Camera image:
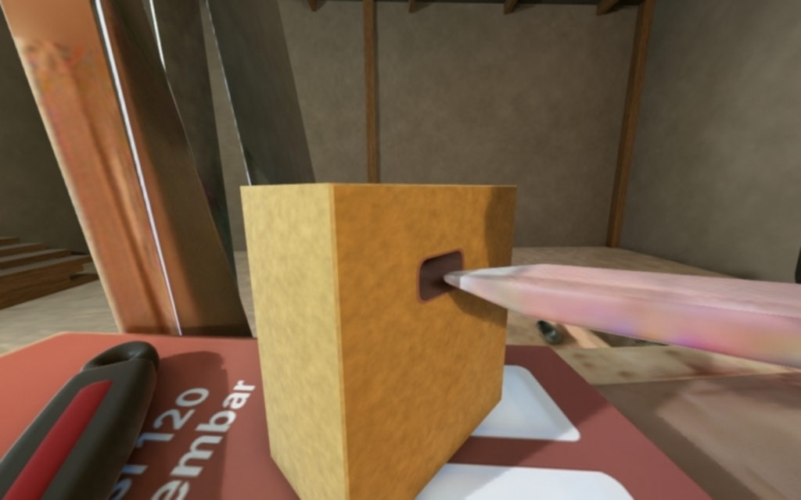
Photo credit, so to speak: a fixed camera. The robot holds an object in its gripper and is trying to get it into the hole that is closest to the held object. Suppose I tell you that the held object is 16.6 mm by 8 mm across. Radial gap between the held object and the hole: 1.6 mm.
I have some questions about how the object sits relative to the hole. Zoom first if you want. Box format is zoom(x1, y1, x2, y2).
zoom(351, 50, 801, 500)
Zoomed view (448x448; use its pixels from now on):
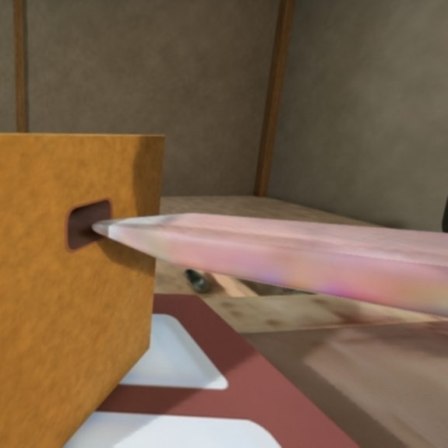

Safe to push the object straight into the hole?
Not yet. Swing the object's tail end 5° toward the bottom of the picture and 2° nearer to the camera, pivoting on its leading end. Shift the object 2.3 mm further from the camera. Then guide it straight in.

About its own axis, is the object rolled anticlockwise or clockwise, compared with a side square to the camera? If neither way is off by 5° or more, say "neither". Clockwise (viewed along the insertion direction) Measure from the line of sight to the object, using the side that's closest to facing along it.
Anticlockwise
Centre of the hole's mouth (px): (91, 223)
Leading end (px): (94, 225)
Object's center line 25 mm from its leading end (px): (200, 239)
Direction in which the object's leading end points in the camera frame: [-0.77, -0.06, 0.64]
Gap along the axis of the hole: 2.7 mm
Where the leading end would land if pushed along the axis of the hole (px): (86, 223)
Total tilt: 6°
